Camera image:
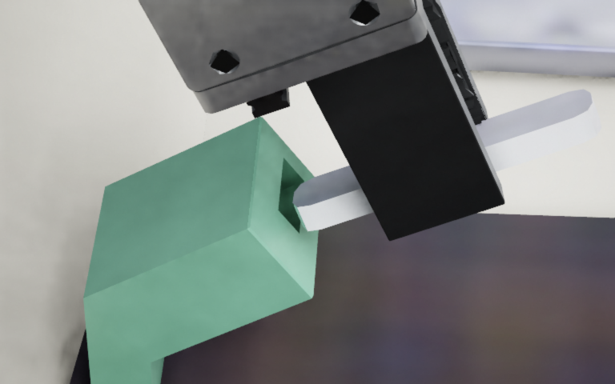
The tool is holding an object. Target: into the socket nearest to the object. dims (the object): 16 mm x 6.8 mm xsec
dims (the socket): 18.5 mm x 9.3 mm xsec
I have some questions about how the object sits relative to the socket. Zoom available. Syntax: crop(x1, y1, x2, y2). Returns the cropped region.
crop(210, 120, 440, 350)
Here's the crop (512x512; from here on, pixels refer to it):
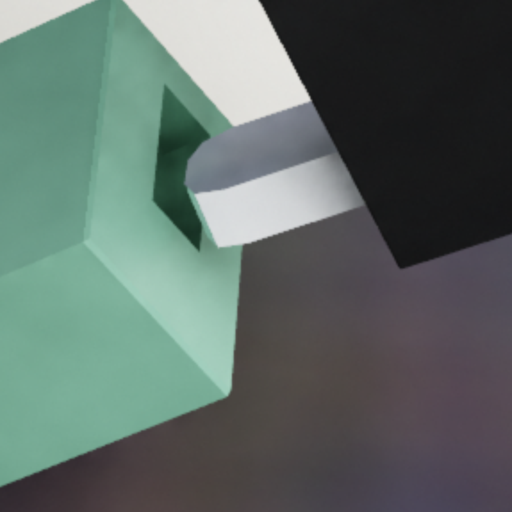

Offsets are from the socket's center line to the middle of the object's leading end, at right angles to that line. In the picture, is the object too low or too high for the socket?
It's too low in the picture.

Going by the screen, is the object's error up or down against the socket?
The error is down on the screen.

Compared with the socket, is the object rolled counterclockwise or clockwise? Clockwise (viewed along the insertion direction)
clockwise

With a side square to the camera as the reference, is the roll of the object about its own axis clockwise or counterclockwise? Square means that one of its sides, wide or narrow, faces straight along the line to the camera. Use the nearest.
counterclockwise

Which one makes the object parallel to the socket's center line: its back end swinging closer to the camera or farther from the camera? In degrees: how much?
closer, 13°

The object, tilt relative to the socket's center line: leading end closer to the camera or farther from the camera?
closer

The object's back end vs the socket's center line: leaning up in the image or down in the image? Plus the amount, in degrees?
down, 4°

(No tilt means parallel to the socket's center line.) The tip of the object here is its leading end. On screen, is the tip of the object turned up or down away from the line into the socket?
up

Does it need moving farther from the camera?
Yes.

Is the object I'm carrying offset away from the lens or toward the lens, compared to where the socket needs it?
It's offset toward the lens.
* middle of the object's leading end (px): (197, 198)
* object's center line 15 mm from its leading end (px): (326, 155)
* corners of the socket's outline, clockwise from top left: (164, 83), (210, 135), (199, 252), (152, 200)
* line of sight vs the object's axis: 78°
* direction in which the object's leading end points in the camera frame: [-0.93, 0.31, 0.21]
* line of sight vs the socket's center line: 65°
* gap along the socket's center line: 2.8 mm
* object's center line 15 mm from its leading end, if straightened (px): (314, 149)
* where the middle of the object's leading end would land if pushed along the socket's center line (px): (176, 207)
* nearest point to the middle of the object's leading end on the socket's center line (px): (203, 157)
